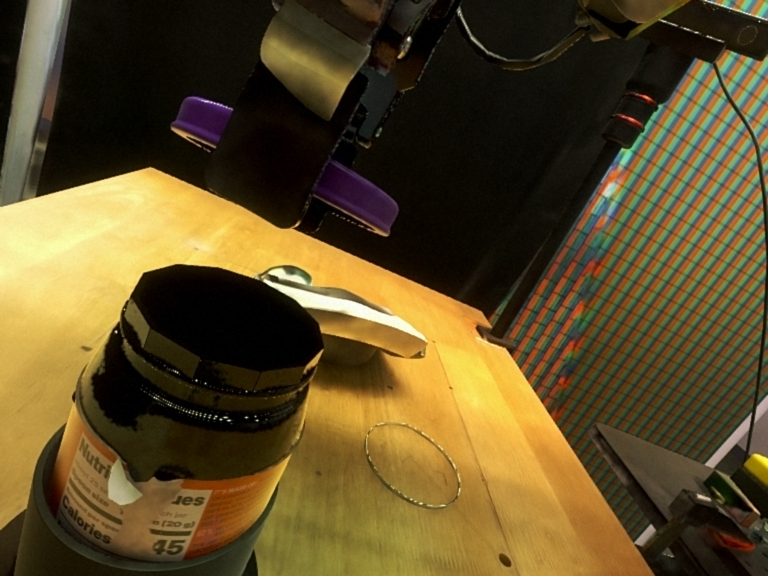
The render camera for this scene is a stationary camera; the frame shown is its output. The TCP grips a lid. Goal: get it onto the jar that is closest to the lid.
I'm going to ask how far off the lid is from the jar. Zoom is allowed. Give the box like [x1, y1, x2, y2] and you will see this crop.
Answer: [80, 50, 530, 500]
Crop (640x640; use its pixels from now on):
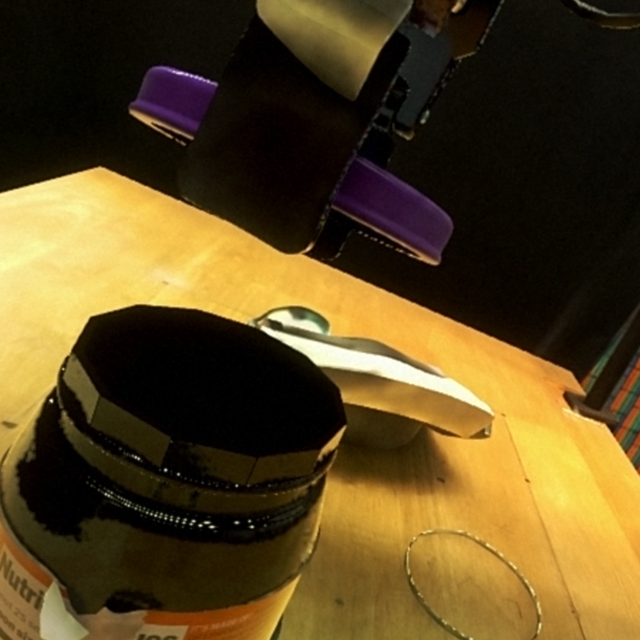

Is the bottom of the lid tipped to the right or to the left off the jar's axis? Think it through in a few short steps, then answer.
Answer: Bottom at [293, 195]
10 mm back along its center line: [314, 150]
If it were straight, that would be at [312, 149]
The difference has a component of 2.5 px to the right
At about 5.13 px/mm, that's 2.5 / 5.13 = 0.5 mm
Its top leans asin(0.5 / 10) = 3° that way, so its bottom points to the left
So: Left

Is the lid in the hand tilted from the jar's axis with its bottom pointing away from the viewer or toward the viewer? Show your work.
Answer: If it were straight, the lid would be seen about 79° from end-on
It's seen about 92° from end-on
Its top leans 92 - 79 = 13° away from the viewer, so its bottom points toward the viewer
So: Toward

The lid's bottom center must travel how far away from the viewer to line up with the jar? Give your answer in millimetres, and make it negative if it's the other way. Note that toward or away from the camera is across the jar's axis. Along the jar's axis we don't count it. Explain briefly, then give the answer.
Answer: Bottom at [293, 195], jar at [223, 370]
Gap along the axis ≈ 42.1 mm
Pushed straight on, it lands at [226, 365]
Its miss has a component of 5.8 px away from the viewer
Scale that way ≈ 2.09 px/mm
Offset = 5.8 / 2.09 = 2.8 mm
So: -2.8
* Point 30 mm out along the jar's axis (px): [271, 251]
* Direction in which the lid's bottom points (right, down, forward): [-0.43, 0.90, 0.07]
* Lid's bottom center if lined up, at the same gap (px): [292, 197]
